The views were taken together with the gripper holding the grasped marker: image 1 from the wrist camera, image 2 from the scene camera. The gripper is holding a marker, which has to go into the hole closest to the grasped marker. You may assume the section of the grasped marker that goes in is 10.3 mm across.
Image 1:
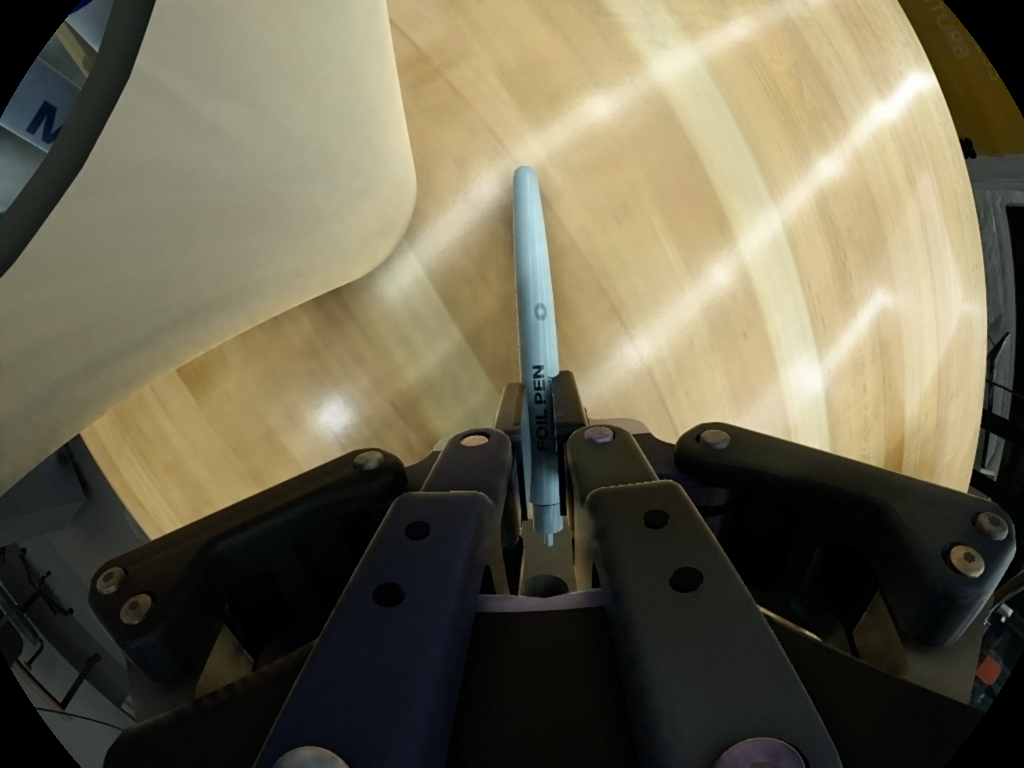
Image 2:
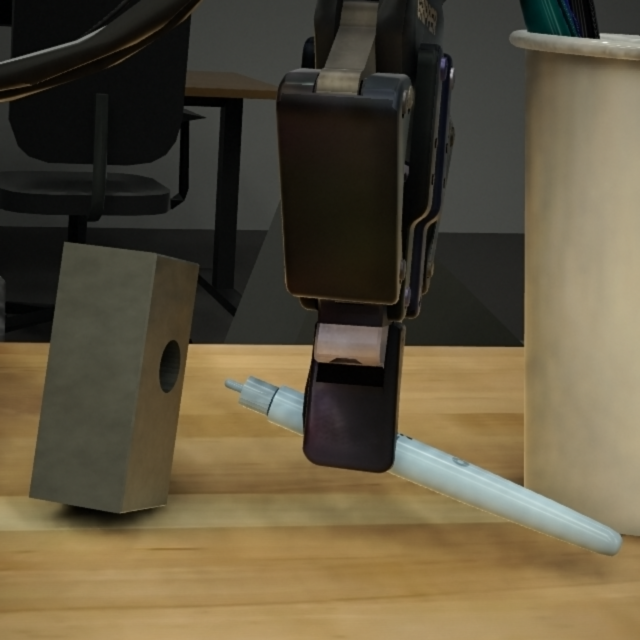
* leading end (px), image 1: [548, 546]
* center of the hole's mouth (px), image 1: [545, 589]
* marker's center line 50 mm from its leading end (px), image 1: [539, 372]
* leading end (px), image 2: [224, 381]
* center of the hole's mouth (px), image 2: [170, 366]
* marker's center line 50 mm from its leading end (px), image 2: [398, 454]
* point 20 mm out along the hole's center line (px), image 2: [239, 376]
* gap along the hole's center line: 16 mm
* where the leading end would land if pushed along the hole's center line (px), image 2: [169, 373]
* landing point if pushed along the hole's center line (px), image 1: [545, 585]

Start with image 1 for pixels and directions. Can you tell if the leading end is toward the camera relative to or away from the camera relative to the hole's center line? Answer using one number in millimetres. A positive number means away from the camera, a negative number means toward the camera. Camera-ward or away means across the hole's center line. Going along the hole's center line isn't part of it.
+2

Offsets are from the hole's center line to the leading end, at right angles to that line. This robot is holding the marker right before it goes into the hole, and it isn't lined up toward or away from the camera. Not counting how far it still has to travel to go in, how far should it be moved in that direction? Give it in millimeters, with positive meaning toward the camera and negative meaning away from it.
+2 mm

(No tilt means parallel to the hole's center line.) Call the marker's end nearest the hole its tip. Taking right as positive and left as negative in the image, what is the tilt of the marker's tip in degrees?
6.0°

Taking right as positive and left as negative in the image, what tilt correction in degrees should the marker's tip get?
-6.0°

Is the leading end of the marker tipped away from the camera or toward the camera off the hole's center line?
toward
